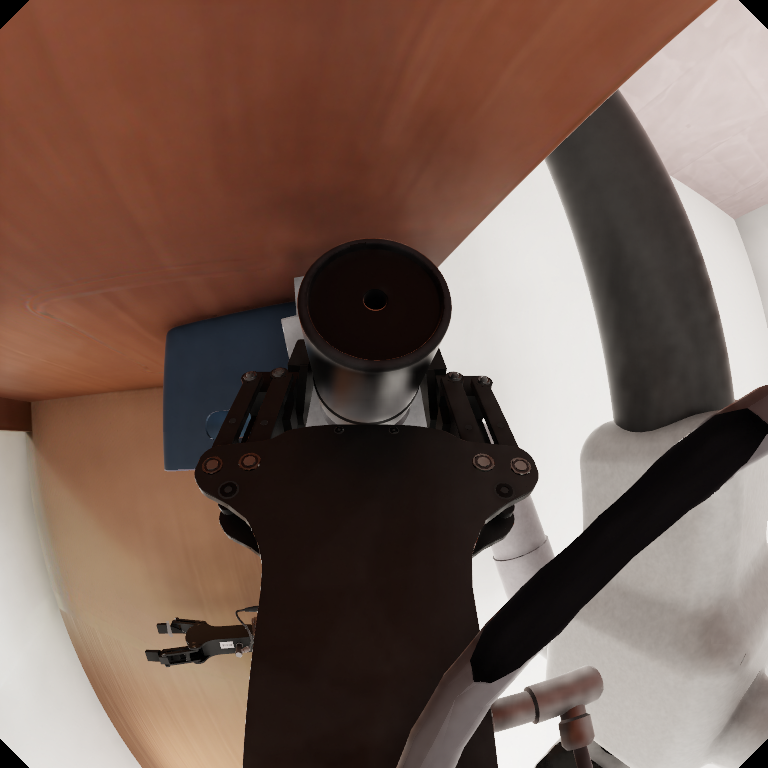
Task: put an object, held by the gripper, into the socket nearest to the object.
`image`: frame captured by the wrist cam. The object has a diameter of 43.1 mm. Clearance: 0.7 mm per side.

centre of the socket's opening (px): [365, 397]
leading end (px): [365, 385]
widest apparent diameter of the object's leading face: 97 px
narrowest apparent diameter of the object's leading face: 92 px
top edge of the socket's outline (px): [364, 349]
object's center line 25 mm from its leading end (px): [367, 365]

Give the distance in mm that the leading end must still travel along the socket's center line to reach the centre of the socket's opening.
Can't tell exactly when looking along the axis: about 0 to 18 mm. A look from the side would help.
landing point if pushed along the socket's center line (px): [366, 382]
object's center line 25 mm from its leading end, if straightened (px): [364, 394]
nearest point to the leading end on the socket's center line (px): [364, 400]

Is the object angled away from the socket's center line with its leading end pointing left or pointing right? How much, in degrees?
left, 3°

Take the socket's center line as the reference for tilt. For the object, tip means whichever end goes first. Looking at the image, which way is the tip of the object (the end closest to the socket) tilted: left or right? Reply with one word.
left

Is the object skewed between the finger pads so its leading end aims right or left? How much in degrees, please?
left, 1°

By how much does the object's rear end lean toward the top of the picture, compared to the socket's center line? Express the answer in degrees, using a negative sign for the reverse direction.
+25

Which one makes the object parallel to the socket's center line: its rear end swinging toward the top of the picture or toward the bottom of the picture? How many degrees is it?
down, 25°

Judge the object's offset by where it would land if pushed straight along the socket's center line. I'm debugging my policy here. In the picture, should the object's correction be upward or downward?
Downward

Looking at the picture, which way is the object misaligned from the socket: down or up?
Up
